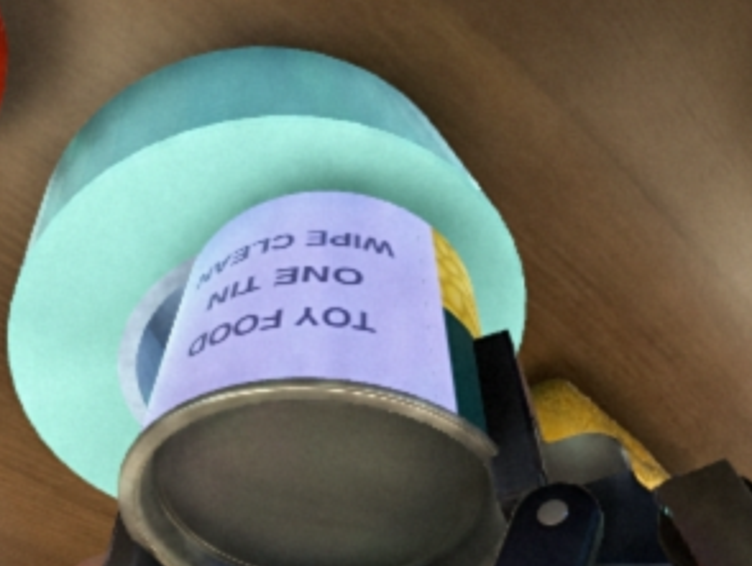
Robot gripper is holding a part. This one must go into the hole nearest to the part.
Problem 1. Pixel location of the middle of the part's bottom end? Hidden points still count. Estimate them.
(329, 318)
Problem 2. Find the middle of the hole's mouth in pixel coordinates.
(275, 369)
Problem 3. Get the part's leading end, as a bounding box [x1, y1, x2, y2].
[186, 190, 474, 419]
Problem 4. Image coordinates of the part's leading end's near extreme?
(306, 190)
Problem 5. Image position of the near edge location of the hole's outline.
(245, 255)
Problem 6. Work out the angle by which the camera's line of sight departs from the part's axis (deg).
38.1°
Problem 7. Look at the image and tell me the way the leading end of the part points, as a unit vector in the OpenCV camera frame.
[-0.02, -0.58, 0.81]
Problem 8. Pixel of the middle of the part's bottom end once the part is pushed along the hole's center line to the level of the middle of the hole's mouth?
(323, 297)
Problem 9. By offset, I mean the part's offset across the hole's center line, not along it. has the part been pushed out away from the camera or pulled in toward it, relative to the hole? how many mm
pulled in toward the camera, 18.1 mm
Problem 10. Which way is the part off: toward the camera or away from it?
Toward the camera, 18.1 mm.
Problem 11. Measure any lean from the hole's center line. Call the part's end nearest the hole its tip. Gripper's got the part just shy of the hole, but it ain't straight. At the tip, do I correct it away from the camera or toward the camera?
Toward
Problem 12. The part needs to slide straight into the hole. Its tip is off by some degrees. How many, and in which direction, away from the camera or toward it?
2.2 degrees, away from the camera.
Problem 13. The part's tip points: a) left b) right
b
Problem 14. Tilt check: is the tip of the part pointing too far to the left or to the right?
right
